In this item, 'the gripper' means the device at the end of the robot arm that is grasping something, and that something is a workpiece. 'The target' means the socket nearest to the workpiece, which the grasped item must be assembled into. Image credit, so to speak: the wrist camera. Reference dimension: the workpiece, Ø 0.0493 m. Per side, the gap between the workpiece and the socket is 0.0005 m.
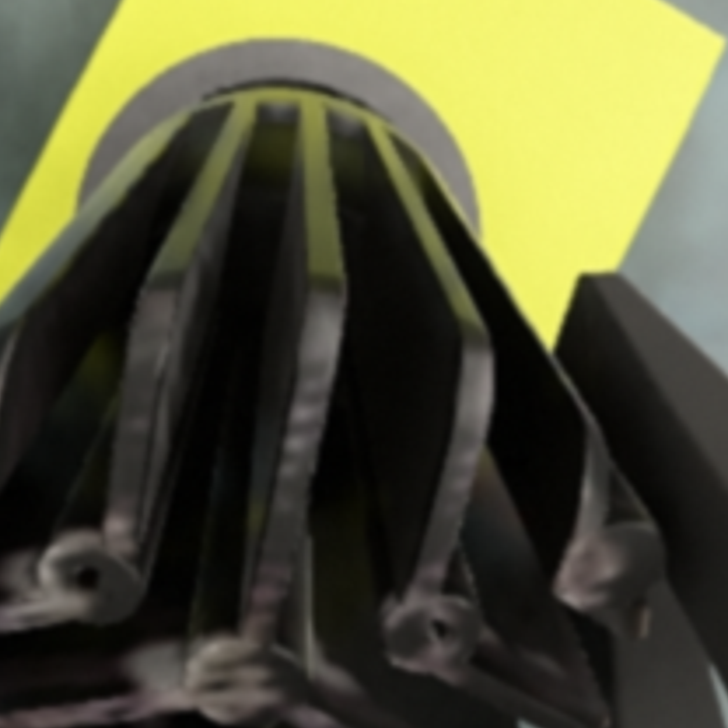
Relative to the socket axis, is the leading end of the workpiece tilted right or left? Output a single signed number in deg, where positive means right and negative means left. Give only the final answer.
1
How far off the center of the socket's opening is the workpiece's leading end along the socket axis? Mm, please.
Unclear from nearly end-on: about 10 to 25 mm. A side view would settle it.
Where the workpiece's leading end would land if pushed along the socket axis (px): (276, 250)
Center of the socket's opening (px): (277, 244)
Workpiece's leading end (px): (275, 282)
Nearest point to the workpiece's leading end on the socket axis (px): (276, 275)
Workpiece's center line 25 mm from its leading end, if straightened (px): (274, 335)
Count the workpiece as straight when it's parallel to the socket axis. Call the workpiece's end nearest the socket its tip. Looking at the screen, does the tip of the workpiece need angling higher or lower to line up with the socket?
Lower
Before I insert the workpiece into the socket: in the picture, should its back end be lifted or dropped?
Lifted
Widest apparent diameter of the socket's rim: 331 px
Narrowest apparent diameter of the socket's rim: 321 px
